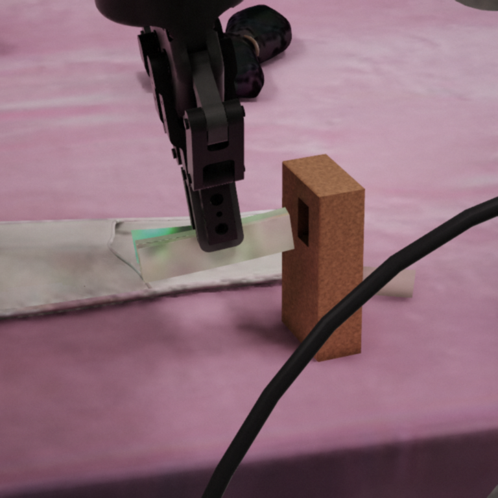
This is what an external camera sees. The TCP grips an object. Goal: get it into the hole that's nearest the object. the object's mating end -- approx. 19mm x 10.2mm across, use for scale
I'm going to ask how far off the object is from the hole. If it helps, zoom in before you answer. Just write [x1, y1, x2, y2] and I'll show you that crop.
[130, 110, 340, 320]
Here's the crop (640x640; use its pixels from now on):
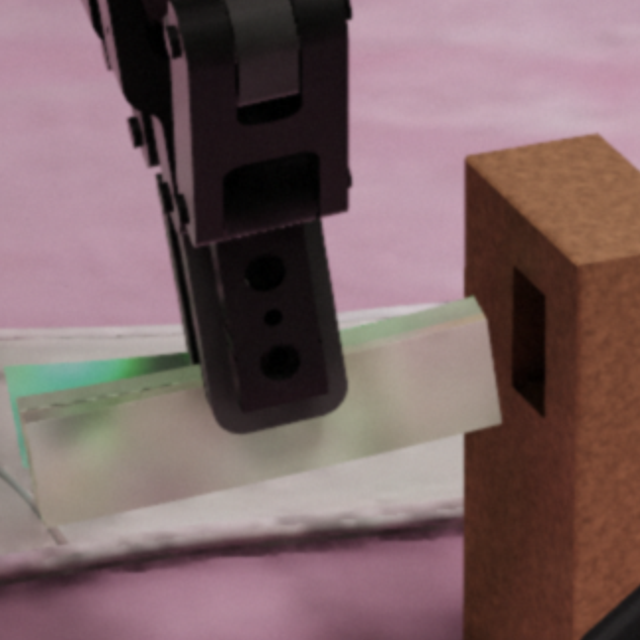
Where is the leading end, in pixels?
x=488, y=359
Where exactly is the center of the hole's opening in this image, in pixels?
x=528, y=341
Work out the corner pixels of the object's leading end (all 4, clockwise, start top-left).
x=473, y=295, x=486, y=319, x=502, y=423, x=489, y=398
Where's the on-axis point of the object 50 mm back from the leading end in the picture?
x=187, y=425
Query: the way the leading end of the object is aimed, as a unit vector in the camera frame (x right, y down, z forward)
[0.97, -0.21, 0.11]
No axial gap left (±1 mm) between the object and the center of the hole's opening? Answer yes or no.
No
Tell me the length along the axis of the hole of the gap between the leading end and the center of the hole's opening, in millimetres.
7.3 mm
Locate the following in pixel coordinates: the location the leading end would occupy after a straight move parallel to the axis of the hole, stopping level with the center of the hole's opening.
x=529, y=351
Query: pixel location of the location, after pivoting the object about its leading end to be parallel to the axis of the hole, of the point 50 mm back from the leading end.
x=199, y=412
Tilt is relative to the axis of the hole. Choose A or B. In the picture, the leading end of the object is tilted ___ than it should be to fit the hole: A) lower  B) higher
B
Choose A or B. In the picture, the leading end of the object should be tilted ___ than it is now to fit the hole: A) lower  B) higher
A
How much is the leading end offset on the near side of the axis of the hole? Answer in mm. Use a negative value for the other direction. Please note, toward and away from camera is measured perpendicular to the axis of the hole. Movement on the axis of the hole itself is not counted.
-0.6
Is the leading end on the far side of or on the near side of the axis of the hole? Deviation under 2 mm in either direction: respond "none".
none
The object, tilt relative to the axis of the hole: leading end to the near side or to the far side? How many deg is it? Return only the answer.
Near side, 13°
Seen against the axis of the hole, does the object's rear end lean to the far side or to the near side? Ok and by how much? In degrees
Far side, 13°
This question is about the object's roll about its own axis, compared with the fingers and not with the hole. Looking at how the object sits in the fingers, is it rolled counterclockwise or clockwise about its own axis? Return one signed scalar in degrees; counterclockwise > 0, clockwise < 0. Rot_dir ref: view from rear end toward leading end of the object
1
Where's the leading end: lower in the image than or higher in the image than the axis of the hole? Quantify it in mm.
Lower, 1.7 mm
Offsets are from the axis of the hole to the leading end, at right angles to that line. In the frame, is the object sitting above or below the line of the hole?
Below
